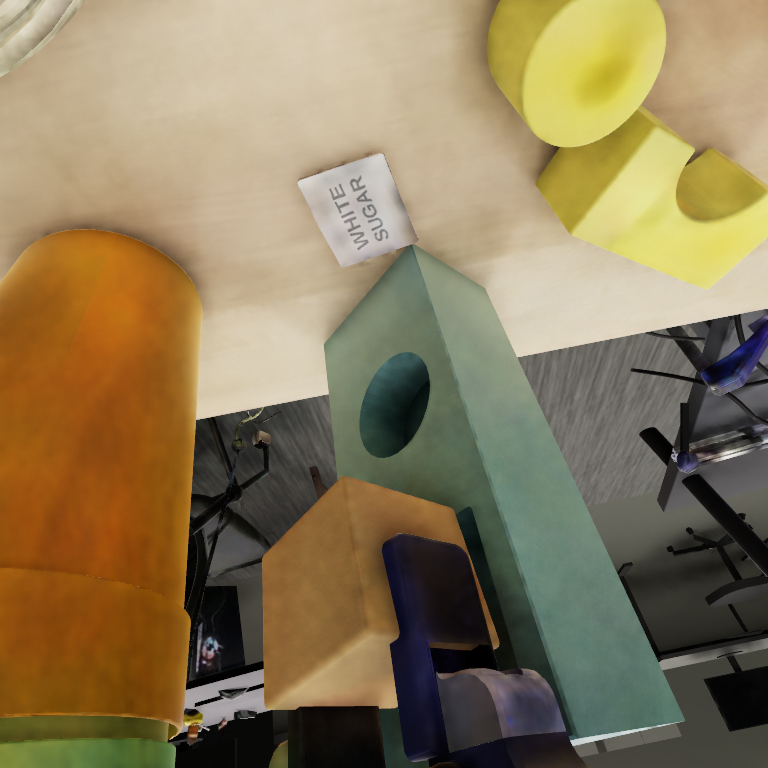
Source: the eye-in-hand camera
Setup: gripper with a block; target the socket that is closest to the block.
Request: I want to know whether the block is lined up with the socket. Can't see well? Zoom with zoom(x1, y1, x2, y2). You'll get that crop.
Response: zoom(220, 388, 600, 768)
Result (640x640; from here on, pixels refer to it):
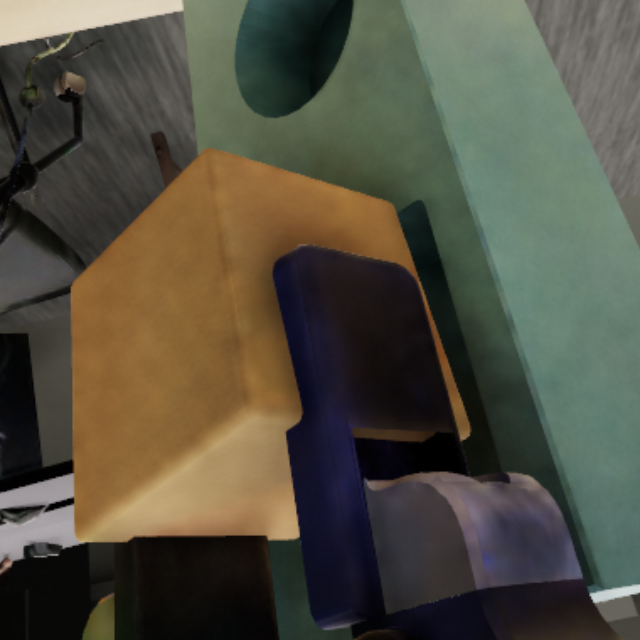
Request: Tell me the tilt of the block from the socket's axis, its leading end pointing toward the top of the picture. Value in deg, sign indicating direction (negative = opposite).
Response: -3
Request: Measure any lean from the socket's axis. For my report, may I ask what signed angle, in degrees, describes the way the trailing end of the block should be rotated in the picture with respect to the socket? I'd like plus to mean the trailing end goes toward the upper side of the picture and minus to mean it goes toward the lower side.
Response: -3°
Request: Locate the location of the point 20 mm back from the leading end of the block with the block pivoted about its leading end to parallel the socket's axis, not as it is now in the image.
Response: (242, 356)
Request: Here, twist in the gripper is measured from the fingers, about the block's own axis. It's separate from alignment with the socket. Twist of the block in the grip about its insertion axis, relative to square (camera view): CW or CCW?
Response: CCW
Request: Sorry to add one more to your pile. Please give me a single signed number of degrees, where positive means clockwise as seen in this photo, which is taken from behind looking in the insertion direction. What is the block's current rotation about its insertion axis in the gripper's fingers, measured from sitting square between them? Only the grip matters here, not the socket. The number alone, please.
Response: -6
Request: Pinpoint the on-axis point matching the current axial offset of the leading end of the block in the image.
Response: (347, 370)
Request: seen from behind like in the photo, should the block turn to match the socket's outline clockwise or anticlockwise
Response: clockwise
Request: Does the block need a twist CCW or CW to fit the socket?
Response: It needs a 7° twist CW.
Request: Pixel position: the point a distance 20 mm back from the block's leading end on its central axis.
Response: (244, 349)
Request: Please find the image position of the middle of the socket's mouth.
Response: (362, 371)
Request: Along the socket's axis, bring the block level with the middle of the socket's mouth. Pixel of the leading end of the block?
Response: (361, 366)
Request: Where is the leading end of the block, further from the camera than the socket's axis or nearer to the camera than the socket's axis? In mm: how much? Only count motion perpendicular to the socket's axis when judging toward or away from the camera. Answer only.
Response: 0 mm
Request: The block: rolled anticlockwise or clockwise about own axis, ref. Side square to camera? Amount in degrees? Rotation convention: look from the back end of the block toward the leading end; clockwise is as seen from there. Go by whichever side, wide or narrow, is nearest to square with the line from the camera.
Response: Anticlockwise, 30 degrees
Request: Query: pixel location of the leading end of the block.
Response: (347, 365)
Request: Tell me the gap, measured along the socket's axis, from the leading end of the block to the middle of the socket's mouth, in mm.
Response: 3 mm
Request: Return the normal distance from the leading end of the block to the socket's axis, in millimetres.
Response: 1 mm
